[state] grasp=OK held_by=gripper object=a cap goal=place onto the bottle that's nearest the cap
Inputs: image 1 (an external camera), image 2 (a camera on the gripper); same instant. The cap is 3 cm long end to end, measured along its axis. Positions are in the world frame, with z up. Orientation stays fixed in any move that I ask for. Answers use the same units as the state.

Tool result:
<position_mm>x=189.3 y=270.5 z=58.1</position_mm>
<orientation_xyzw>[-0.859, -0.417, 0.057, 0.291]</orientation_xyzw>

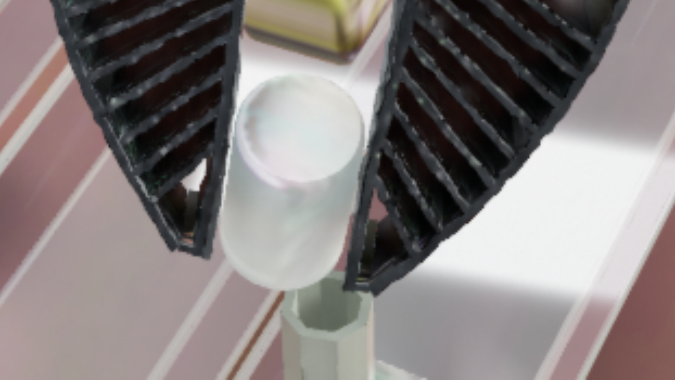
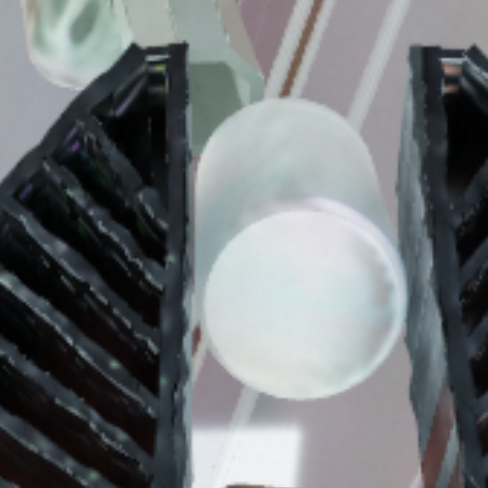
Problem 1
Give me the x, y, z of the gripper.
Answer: x=189.3 y=270.5 z=58.1
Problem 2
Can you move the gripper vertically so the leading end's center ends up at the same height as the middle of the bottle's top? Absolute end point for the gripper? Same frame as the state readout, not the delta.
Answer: x=189.3 y=270.5 z=49.8
